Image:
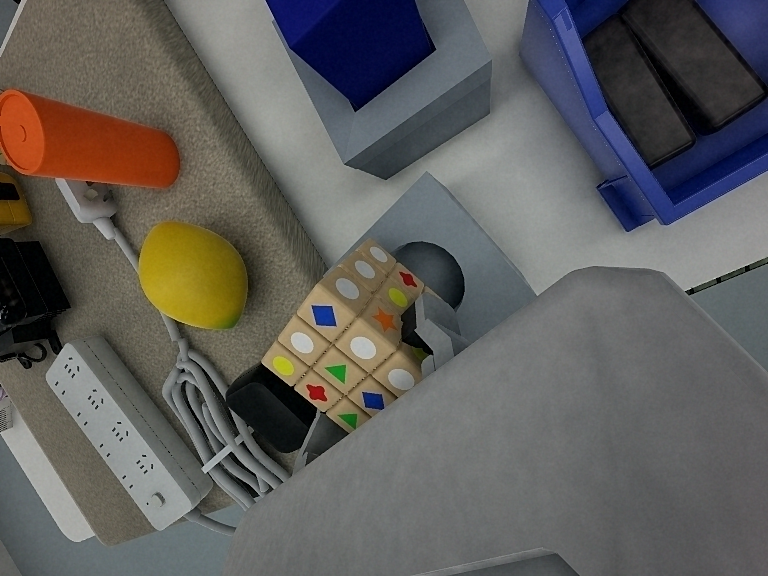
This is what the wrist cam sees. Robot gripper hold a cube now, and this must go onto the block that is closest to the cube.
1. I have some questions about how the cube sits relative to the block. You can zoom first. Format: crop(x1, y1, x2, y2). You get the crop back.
crop(140, 30, 550, 440)
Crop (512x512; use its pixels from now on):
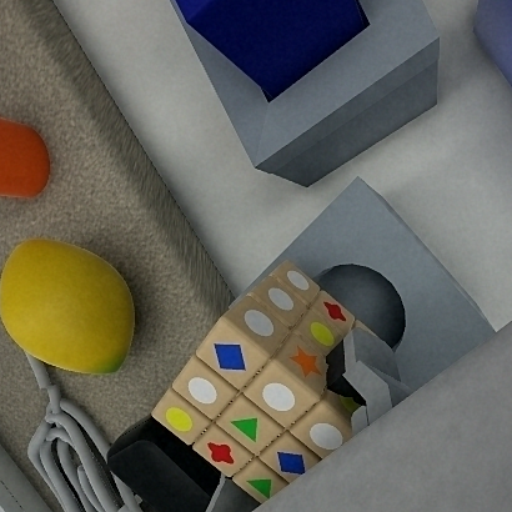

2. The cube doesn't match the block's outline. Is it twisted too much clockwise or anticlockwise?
anticlockwise

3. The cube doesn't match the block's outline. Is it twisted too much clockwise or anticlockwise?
anticlockwise
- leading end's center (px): (301, 343)
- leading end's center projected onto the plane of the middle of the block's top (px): (312, 334)
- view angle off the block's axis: 16.4 degrees
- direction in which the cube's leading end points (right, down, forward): [0.30, -0.44, 0.85]
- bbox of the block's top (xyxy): [227, 175, 498, 443]

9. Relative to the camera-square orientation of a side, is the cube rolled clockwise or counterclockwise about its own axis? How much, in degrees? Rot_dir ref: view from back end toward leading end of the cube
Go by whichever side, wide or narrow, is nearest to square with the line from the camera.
9.2 degrees clockwise
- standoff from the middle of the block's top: 17.0 mm

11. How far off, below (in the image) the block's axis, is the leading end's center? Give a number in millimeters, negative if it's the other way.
8.7

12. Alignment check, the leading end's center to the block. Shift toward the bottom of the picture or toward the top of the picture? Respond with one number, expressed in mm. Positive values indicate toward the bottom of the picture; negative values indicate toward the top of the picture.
-8.7

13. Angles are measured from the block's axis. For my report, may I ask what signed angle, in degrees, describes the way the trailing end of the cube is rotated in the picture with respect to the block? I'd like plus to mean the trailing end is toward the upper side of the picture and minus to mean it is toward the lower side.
-14.4°

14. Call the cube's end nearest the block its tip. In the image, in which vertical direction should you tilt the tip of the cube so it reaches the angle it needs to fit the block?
Down
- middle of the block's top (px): (348, 319)
